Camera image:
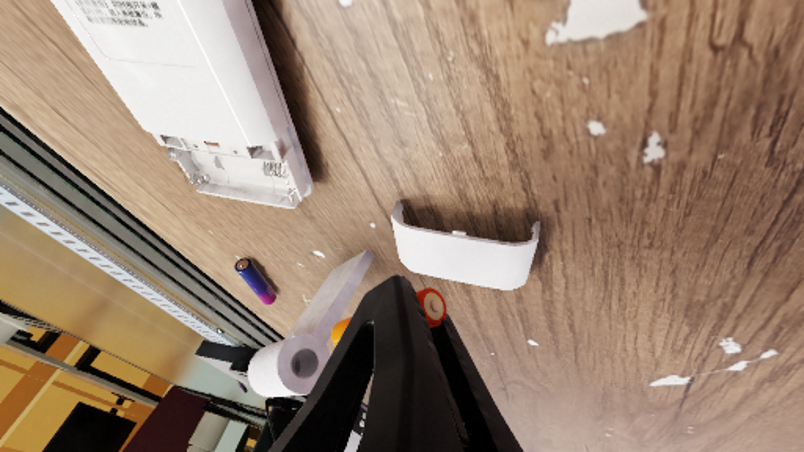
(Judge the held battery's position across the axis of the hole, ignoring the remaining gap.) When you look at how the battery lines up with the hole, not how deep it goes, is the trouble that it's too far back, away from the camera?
Yes
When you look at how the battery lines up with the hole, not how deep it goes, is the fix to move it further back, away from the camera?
No
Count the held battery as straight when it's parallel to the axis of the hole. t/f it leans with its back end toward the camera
false
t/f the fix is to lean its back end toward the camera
true
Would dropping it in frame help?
Yes
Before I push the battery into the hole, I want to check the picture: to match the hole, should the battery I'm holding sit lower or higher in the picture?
lower
